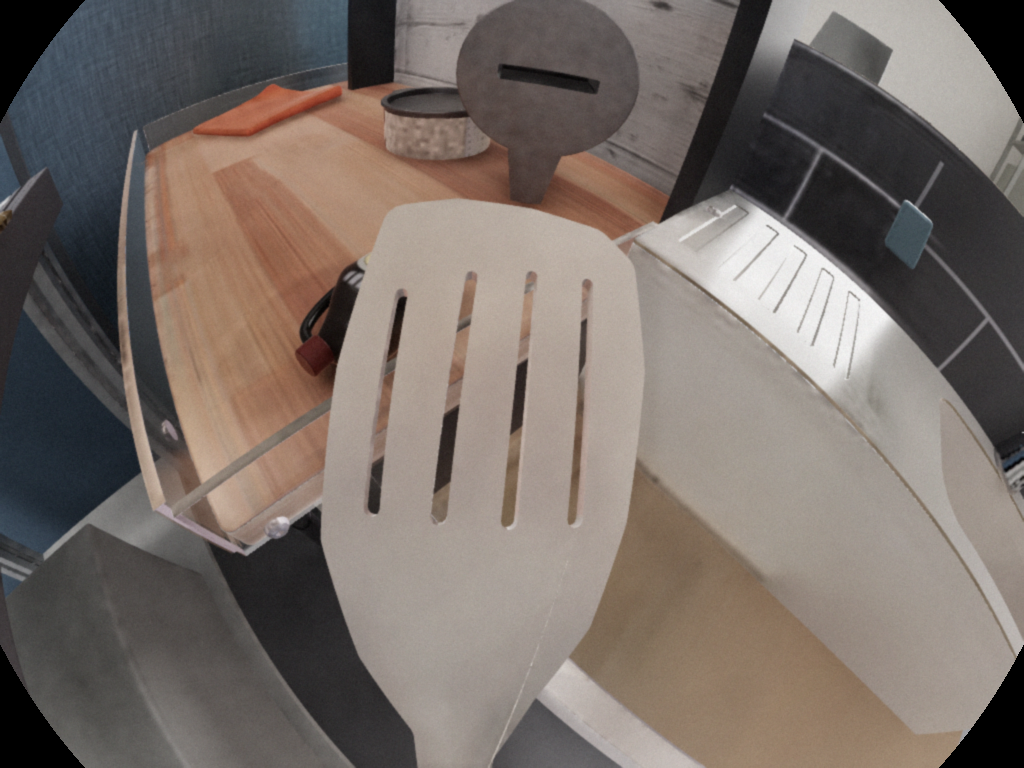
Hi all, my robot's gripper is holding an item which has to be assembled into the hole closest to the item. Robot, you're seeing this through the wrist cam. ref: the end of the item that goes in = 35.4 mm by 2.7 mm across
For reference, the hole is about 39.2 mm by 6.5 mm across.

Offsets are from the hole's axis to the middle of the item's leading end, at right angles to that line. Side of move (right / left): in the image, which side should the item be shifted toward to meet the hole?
Right
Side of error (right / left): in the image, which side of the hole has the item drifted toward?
Left
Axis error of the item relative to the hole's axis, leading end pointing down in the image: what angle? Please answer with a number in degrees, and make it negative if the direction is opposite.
-19
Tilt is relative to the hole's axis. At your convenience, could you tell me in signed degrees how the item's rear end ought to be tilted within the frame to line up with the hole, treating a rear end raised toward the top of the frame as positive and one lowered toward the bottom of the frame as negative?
+19°
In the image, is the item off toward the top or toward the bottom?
Top
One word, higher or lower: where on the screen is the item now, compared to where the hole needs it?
higher
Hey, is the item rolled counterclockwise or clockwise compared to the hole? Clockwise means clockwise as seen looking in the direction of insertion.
Clockwise
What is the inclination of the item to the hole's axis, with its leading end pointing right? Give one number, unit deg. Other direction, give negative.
2
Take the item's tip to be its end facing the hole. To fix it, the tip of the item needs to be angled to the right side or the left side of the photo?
It needs to be angled to the left side.
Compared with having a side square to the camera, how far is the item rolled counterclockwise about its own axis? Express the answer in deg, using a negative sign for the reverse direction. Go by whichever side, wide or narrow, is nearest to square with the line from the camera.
-6
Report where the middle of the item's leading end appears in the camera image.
[515, 210]
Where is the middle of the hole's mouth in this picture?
[548, 78]
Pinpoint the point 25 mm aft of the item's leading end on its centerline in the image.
[498, 381]
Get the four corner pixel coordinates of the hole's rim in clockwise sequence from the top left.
[498, 63], [600, 81], [596, 95], [496, 78]
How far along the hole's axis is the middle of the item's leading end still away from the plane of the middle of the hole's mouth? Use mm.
Unclear when looking along the axis: about 110 to 128 mm. A side view would settle it.
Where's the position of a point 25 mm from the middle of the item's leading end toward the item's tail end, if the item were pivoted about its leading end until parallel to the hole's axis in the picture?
[505, 341]
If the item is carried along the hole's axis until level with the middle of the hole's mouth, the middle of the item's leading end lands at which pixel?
[525, 75]
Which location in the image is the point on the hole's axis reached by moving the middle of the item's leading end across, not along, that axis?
[576, 216]
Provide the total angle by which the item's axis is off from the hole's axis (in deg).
20
